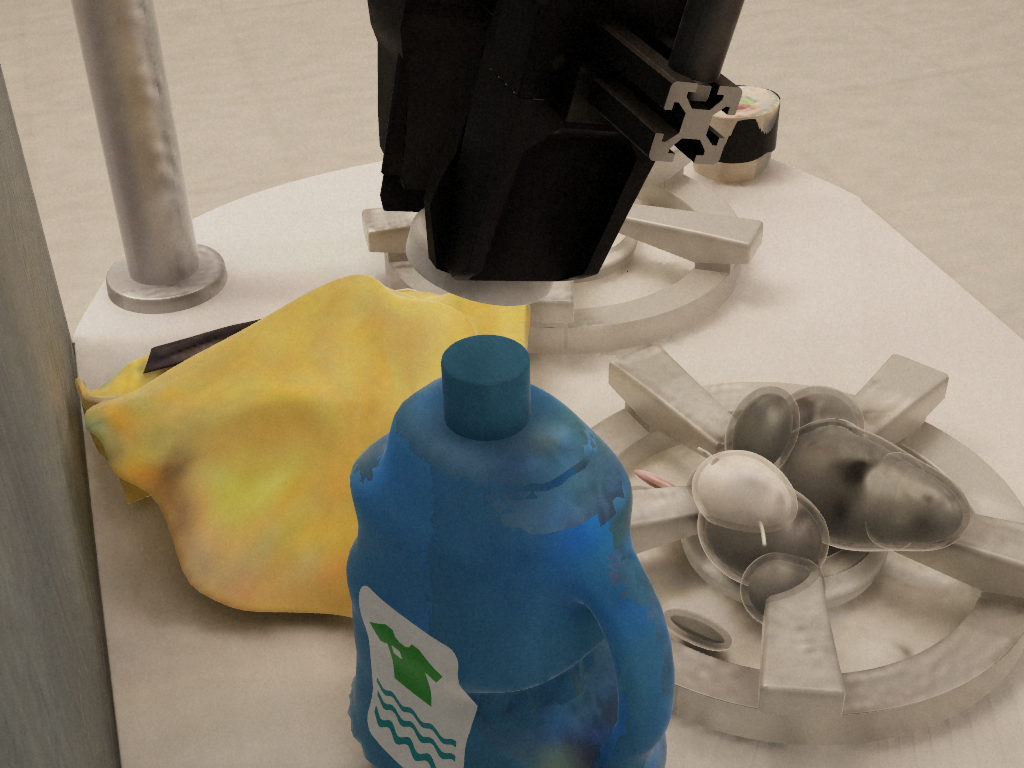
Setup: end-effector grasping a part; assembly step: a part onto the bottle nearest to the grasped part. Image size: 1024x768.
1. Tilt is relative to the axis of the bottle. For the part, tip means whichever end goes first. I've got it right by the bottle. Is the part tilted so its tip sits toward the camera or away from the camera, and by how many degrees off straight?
Tip toward the camera, 2.9°
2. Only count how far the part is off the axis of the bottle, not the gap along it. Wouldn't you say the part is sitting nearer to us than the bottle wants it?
Yes
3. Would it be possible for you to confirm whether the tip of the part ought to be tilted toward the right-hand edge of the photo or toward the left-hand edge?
It ought to be tilted toward the right-hand edge.
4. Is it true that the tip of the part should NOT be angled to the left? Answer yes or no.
yes
